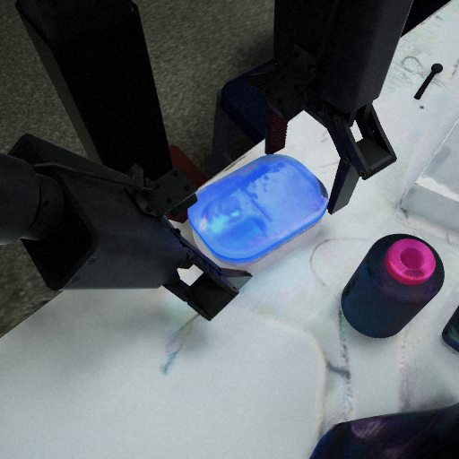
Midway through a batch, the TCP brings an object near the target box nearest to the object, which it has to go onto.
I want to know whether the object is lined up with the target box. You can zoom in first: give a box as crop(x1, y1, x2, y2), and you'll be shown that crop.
crop(100, 110, 370, 380)
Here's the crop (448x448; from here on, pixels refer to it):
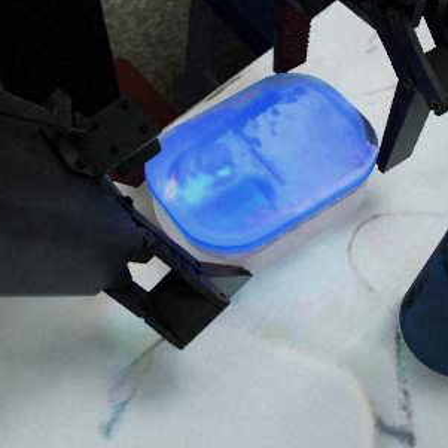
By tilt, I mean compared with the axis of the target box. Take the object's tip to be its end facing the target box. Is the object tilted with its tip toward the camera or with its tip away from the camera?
It's tilted 5° with its tip toward the camera.
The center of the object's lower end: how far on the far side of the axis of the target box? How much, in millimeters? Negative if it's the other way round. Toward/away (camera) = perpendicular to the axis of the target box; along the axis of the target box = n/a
0.8
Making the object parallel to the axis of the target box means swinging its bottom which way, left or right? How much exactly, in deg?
left, 3°
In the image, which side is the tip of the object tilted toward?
Right
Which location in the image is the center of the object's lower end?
(261, 159)
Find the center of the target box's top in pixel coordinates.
(261, 165)
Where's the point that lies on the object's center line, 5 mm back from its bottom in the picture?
(261, 154)
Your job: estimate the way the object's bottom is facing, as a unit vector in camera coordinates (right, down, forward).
[0.06, 0.55, 0.83]
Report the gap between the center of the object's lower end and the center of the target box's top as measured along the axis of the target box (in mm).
5.6 mm
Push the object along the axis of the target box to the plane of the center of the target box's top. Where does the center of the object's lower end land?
(261, 164)
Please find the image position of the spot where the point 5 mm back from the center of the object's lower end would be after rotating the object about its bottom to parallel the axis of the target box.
(261, 154)
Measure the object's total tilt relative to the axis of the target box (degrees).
5°
